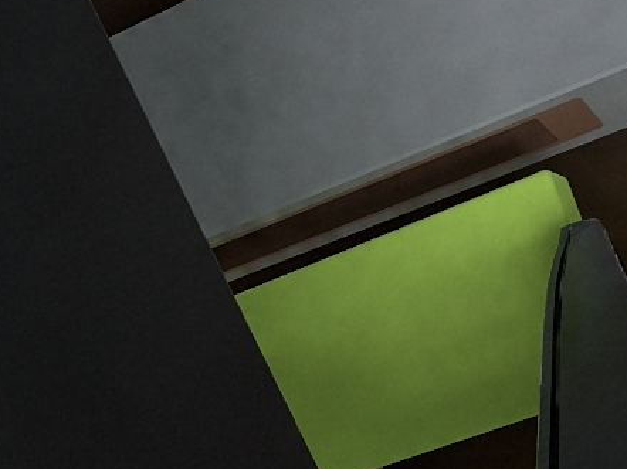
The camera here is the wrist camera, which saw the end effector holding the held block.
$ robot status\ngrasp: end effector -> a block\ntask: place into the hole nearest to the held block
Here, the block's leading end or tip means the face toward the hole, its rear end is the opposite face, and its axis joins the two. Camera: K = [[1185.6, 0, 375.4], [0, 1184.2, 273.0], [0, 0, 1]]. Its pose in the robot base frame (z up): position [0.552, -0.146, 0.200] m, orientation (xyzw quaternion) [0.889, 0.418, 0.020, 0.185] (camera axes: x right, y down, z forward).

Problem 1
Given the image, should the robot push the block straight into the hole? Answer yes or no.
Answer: No. Swing the block's rear end 4° left and 8° towards the camera, pivoting on its leading end. Shift the block 2 mm right and 13 mm away from the camera. Then guide it straight in.
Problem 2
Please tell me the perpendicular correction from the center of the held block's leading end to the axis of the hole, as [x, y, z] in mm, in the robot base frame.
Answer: [6.5, -3.1, -11.2]
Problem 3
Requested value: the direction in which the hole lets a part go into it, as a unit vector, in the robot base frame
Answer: [-0.80, 0.27, -0.53]
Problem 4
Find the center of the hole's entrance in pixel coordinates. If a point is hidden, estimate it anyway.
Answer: (364, 202)
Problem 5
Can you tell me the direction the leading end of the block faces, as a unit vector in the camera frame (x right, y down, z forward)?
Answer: [-0.32, -0.94, 0.12]
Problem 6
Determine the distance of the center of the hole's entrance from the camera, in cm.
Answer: 17.1 cm
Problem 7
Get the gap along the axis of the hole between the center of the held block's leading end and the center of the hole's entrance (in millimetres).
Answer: 11 mm
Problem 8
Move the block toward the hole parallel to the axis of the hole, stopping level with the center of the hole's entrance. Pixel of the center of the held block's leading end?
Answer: (339, 176)
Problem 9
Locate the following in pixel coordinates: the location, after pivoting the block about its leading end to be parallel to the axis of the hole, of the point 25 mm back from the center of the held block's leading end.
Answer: (408, 436)
